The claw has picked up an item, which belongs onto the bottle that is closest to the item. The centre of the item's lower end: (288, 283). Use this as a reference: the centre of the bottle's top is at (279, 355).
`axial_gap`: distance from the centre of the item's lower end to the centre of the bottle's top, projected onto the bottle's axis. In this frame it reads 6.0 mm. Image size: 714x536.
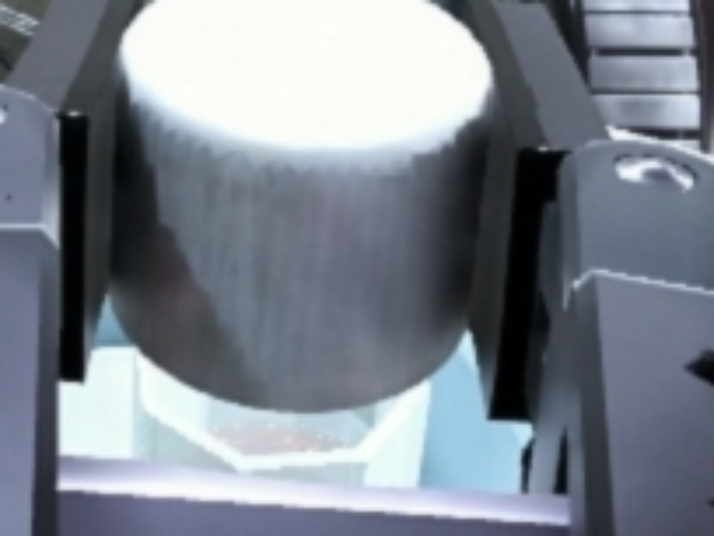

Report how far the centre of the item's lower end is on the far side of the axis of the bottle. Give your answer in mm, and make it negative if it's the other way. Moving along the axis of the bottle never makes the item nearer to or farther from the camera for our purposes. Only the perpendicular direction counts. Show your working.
Bottom at (288, 283), bottle at (279, 355)
Gap along the axis ≈ 6.0 mm
Pushed straight on, it lands at (284, 335)
Its miss has a component of 19.9 px away from the camera
Scale that way ≈ 7.76 px/mm
Offset = 19.9 / 7.76 = 2.6 mm
Answer: 2.6
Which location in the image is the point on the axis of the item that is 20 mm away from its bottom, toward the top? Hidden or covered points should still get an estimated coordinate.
(305, 89)
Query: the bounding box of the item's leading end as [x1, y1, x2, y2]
[107, 176, 469, 416]
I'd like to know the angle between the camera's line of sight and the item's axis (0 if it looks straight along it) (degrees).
51°
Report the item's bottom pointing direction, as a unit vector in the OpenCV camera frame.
[-0.06, 0.91, 0.42]
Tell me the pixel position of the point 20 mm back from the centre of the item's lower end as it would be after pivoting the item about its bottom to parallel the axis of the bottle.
(303, 88)
